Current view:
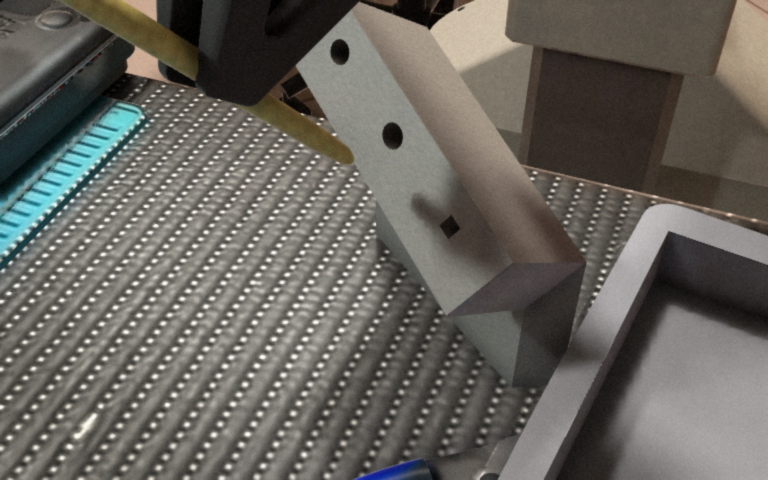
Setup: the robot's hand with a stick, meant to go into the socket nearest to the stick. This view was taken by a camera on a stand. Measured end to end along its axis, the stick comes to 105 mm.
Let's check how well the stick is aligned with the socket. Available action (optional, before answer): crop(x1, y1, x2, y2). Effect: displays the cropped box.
crop(250, 30, 490, 270)
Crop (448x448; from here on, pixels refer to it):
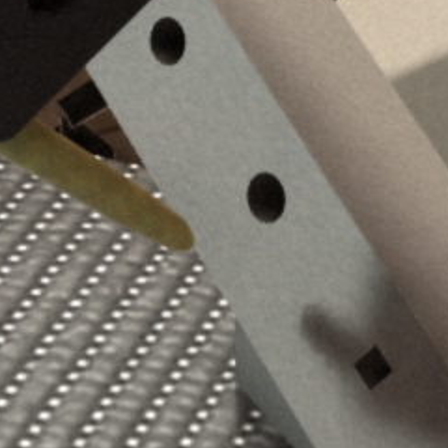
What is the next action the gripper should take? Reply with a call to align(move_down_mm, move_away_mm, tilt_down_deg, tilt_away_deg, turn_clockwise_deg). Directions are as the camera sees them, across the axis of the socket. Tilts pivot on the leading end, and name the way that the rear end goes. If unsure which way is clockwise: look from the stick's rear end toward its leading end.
align(-7.3, 5.6, 13, 4, 0)
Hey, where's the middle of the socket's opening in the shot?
[266, 197]
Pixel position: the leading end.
[185, 239]
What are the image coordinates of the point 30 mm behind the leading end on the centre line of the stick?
[57, 161]
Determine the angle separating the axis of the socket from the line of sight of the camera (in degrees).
34.8 degrees
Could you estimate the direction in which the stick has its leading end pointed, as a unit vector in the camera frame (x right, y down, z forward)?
[0.45, 0.22, 0.86]
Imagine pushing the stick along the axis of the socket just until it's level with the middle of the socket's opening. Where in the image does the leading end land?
[290, 254]
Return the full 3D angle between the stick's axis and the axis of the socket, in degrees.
14.0 degrees
